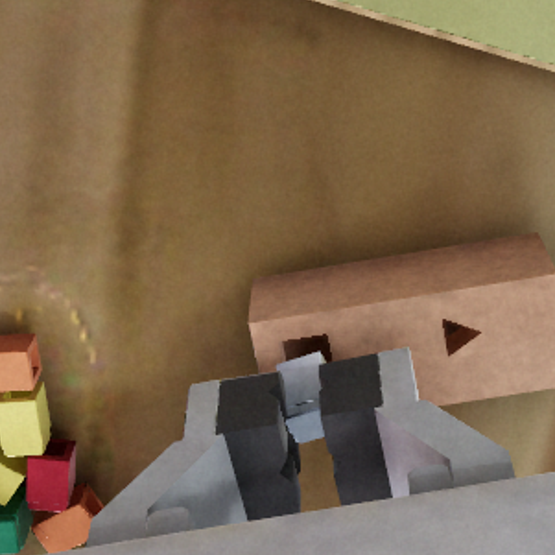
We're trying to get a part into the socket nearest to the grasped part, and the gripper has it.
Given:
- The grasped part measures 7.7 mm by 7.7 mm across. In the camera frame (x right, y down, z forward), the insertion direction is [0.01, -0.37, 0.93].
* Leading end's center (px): (306, 371)
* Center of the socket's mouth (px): (307, 360)
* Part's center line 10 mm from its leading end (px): (310, 419)
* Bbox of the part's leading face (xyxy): [275, 350, 336, 391]
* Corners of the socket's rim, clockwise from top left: (277, 341), (327, 333), (335, 378), (287, 385)
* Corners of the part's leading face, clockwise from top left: (275, 364), (319, 350), (336, 378), (293, 391)
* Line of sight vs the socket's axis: 26 deg
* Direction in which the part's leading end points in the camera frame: [-0.07, -0.71, 0.71]
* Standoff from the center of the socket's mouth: 4.0 mm
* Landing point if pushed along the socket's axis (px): (306, 360)
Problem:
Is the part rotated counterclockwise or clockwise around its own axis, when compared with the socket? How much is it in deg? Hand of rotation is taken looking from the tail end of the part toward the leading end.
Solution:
Counterclockwise, 12 deg
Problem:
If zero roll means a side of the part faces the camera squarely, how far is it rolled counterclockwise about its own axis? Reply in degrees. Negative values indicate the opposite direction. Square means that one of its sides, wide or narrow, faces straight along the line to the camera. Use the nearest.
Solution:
18
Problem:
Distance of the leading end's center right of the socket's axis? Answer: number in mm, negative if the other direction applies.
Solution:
-0.1
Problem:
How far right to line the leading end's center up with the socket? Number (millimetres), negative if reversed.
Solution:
0.1
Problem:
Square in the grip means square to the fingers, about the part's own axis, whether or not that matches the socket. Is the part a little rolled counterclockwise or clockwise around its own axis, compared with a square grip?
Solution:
Counterclockwise
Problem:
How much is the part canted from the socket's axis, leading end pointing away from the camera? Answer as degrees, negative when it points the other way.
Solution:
-23
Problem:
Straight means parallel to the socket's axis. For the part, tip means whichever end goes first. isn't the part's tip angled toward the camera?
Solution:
yes
